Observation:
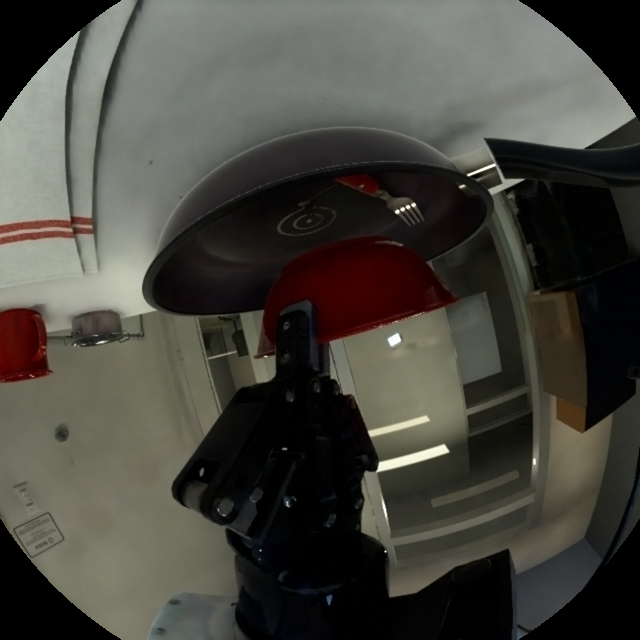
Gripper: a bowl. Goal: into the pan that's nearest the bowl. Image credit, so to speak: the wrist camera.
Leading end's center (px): x=337, y=261
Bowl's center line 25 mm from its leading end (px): x=346, y=291
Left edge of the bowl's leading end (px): x=281, y=278
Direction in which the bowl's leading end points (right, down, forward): [-0.27, -0.96, 0.06]
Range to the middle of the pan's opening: 24.2 cm
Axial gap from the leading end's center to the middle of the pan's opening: 2 mm
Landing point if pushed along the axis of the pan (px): x=337, y=259
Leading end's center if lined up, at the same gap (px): x=325, y=274
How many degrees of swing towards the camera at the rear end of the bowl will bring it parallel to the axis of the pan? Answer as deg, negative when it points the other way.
0.0
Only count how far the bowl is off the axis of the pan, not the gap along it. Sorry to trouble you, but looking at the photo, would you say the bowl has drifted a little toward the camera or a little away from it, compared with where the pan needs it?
toward
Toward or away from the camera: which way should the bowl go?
Away from the camera
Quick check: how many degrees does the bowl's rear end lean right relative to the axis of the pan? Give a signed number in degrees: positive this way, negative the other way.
0.9
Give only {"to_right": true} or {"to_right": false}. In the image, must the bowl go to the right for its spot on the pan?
{"to_right": false}
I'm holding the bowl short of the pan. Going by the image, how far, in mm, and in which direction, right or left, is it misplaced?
13 mm, right
